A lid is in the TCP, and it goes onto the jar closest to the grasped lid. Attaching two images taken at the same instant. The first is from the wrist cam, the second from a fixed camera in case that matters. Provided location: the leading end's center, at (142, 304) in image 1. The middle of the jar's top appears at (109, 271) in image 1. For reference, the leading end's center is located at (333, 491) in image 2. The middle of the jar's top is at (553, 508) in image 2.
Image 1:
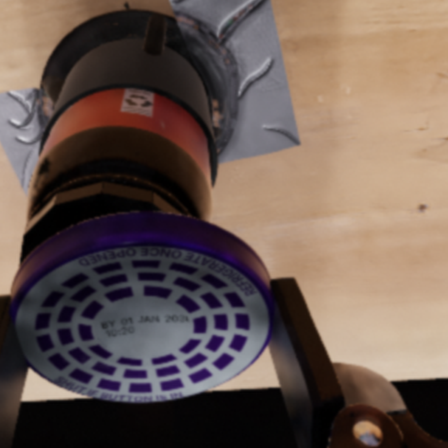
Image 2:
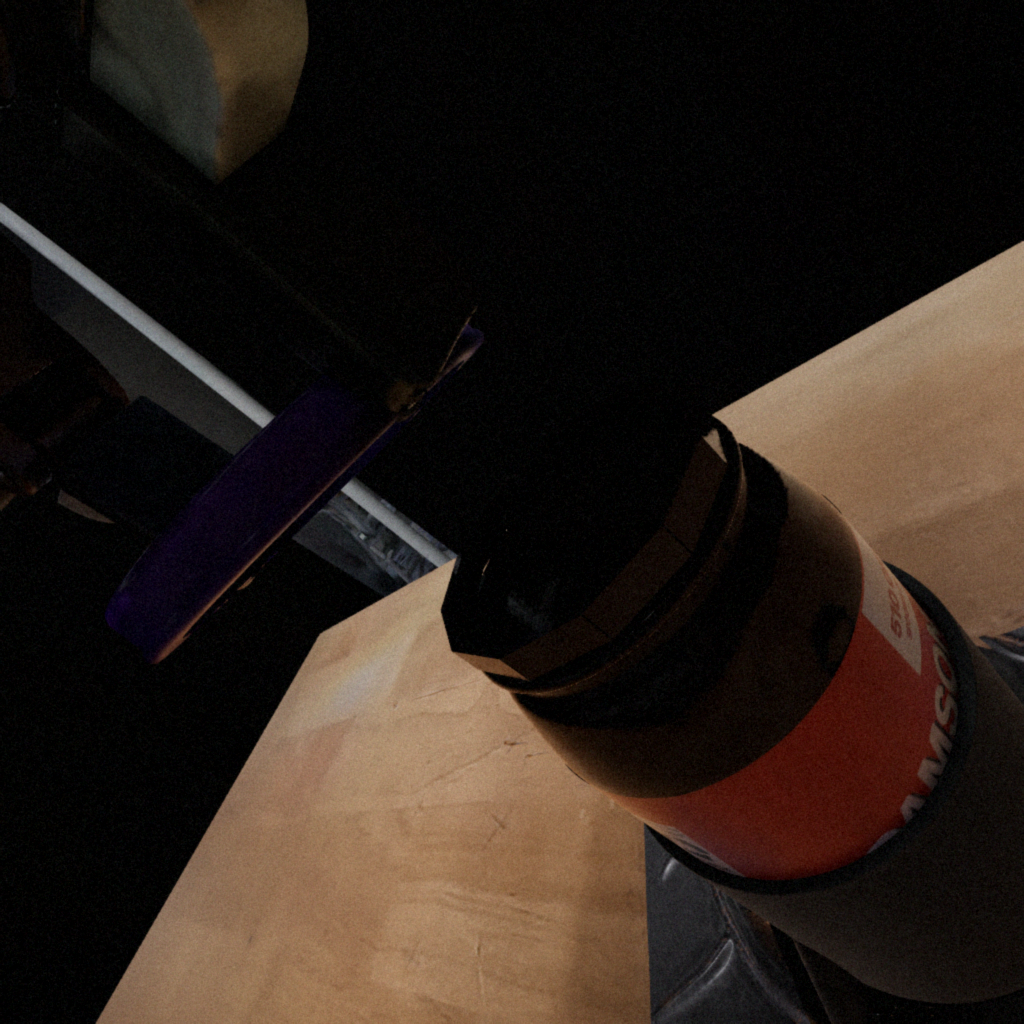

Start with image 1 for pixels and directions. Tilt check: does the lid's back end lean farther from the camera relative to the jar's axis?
Yes
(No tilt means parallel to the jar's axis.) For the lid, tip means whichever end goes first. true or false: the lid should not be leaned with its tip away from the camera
false
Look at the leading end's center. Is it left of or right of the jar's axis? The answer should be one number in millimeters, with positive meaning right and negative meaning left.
10.5
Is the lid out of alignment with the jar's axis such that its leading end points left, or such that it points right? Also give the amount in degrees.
Left, 4.8°
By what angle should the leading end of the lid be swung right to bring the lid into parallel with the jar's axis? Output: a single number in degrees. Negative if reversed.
4.8
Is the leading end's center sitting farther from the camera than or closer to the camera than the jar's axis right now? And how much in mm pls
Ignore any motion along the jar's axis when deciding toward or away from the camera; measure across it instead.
Closer, 18.3 mm
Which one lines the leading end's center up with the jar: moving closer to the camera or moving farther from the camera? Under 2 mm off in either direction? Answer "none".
Farther
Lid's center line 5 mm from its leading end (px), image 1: (142, 321)
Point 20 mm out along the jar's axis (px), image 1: (102, 318)
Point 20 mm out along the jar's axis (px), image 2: (471, 434)
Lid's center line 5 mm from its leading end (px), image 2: (309, 468)
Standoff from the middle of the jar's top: 31.1 mm
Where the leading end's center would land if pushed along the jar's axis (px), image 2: (478, 599)
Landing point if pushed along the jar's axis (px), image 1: (147, 229)
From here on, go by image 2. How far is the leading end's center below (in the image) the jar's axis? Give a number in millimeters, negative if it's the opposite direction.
21.1
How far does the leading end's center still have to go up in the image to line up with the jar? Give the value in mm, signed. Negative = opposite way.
21.1
